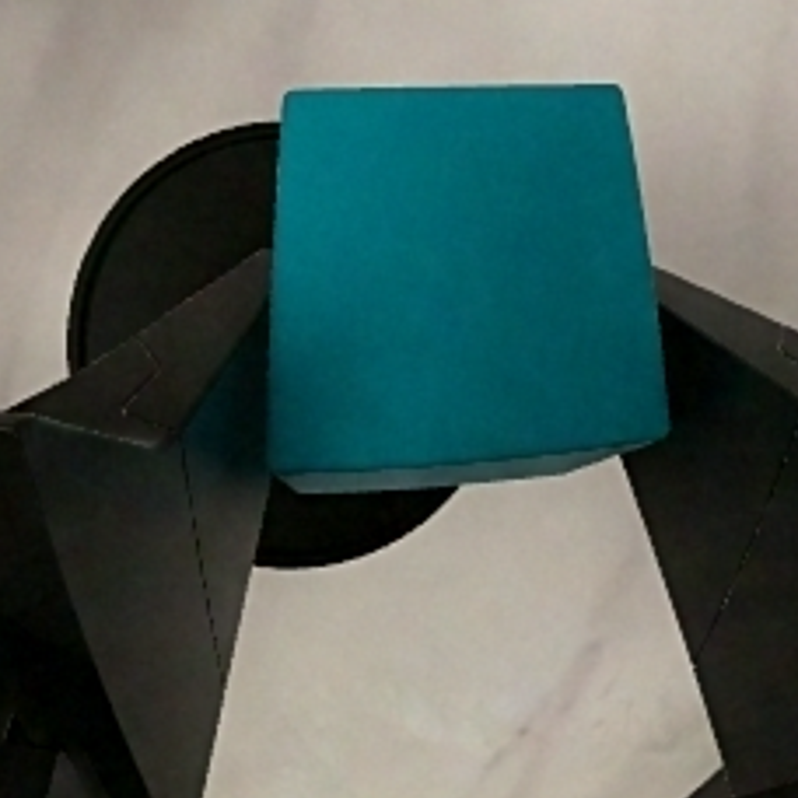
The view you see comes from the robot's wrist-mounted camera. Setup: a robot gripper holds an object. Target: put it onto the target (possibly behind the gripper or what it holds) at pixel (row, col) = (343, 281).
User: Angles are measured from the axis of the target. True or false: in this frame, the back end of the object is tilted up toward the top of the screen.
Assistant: True

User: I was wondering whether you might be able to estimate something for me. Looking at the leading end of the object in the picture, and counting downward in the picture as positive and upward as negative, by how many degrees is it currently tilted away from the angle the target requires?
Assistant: +16°

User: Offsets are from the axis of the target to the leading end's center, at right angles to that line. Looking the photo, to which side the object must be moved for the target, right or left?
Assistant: Left

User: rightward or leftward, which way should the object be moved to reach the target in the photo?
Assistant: leftward

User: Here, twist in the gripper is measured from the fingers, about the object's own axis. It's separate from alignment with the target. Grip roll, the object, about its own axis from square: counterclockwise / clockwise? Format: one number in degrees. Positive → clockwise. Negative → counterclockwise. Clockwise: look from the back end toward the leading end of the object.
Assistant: 0

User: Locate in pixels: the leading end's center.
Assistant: (433, 347)

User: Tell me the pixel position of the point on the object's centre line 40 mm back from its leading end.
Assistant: (479, 254)

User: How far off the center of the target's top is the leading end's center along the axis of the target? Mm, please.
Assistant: Can't tell exactly when looking along the axis: probably 28 to 45 mm. A side view would settle it.

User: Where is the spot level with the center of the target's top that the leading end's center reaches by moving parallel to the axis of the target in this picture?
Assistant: (413, 342)
